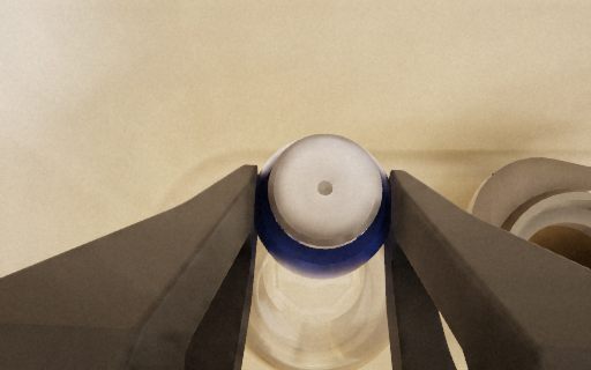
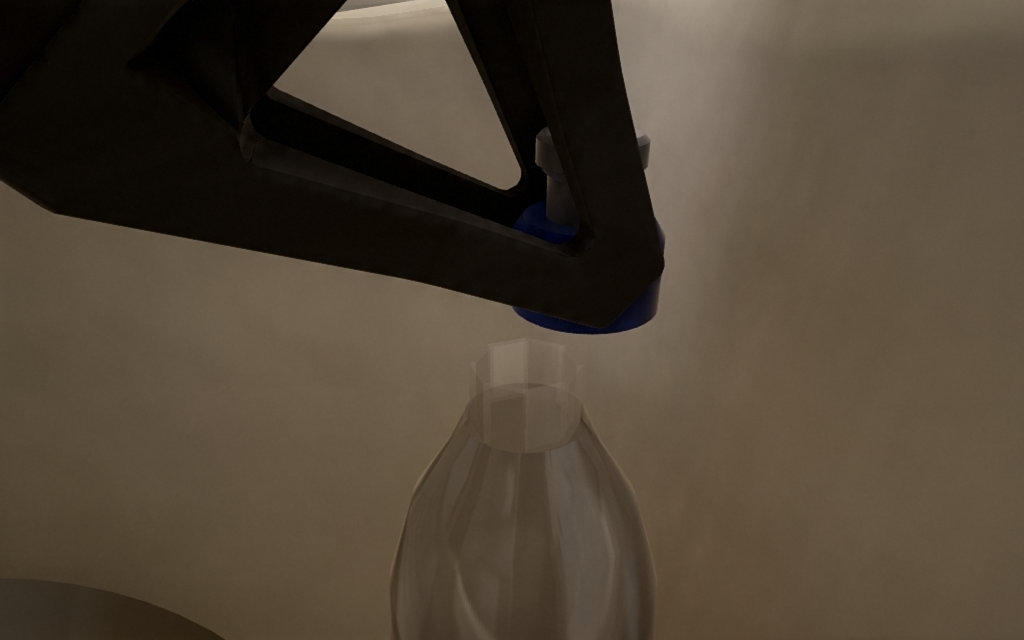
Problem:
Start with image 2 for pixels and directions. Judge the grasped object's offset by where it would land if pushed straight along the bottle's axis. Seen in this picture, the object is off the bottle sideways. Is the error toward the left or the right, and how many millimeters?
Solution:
Toward the right, 10 mm
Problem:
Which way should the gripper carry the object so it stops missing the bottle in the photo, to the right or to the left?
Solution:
It should carry it to the left.
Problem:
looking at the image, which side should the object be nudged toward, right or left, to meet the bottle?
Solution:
left
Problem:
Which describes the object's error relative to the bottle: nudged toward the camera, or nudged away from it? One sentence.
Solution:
It's nudged away from the camera.
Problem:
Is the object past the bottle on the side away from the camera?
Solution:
Yes
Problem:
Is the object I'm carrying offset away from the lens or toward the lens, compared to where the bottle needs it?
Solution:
It's offset away from the lens.
